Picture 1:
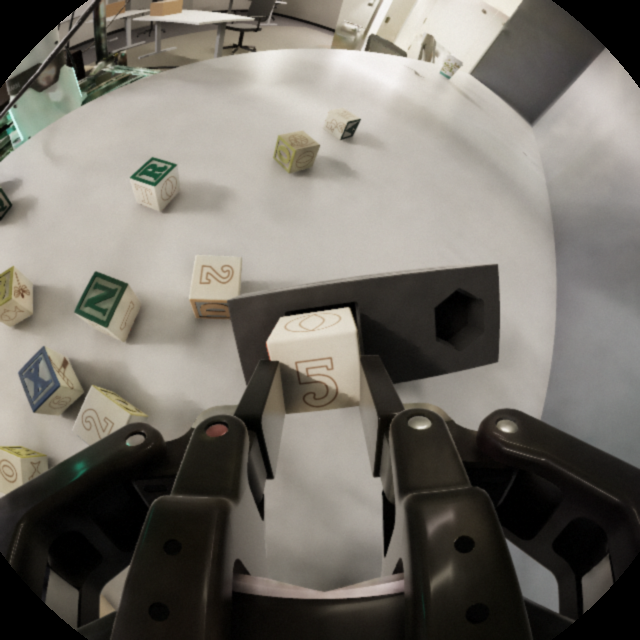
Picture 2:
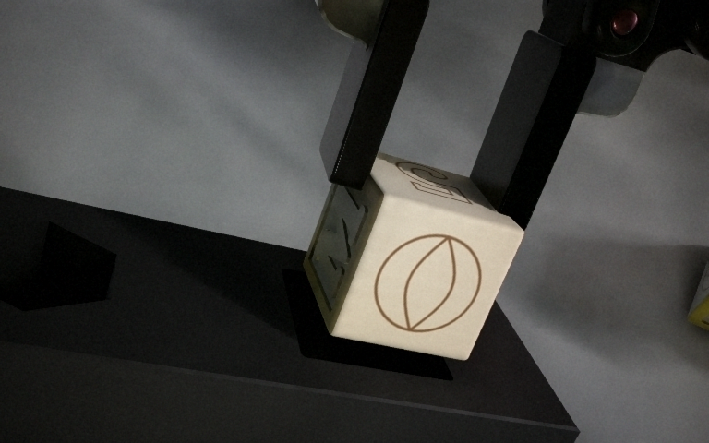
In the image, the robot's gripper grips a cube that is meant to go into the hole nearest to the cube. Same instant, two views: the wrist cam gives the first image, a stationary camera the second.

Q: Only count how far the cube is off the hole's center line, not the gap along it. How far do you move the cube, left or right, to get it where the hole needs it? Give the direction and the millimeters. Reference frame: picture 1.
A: 2.7 mm right

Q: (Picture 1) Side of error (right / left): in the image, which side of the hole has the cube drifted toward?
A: Left

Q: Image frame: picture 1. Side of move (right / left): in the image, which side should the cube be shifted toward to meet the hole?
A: Right

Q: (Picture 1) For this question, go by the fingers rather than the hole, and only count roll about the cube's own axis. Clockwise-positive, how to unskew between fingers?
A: +6°

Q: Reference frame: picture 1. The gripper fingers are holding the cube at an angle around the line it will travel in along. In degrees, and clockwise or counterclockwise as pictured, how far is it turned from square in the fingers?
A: 6 degrees, counterclockwise

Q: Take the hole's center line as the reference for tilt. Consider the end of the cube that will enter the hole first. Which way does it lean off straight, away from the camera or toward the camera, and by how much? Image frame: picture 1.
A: Toward the camera, 4°

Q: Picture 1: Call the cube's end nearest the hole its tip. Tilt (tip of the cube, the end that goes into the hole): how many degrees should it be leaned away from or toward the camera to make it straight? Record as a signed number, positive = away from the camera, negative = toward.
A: 4°

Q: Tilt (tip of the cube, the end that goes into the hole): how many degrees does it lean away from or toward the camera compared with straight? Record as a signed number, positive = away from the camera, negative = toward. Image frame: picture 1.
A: -4°
